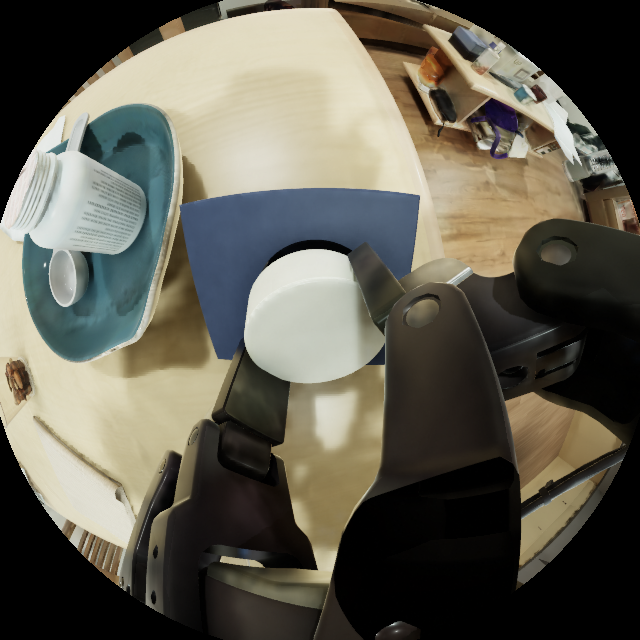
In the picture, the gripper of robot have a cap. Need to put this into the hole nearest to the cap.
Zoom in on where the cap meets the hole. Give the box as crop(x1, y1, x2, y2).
crop(190, 160, 420, 390)
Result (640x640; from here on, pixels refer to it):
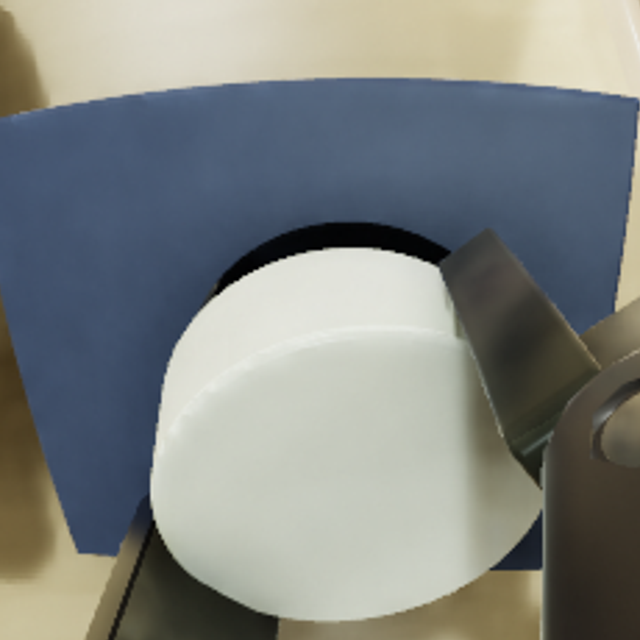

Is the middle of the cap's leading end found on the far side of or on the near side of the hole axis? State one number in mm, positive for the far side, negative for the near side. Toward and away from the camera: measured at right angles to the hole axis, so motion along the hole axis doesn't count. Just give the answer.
-0.1

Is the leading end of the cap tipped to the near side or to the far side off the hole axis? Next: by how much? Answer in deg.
Near side, 7°

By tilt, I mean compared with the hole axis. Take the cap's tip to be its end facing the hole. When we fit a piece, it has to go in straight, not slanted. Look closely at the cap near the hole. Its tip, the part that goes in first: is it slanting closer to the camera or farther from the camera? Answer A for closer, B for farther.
A

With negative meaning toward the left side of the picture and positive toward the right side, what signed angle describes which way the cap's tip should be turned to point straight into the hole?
+12°

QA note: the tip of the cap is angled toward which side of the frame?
Left
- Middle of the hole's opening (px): (351, 389)
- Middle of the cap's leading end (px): (341, 410)
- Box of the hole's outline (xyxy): [186, 221, 520, 521]
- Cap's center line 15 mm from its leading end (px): (358, 497)
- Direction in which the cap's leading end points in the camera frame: [-0.14, -0.66, 0.74]
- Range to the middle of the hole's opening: 8.5 cm
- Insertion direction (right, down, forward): [0.04, -0.55, 0.84]
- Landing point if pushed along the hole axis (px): (344, 387)
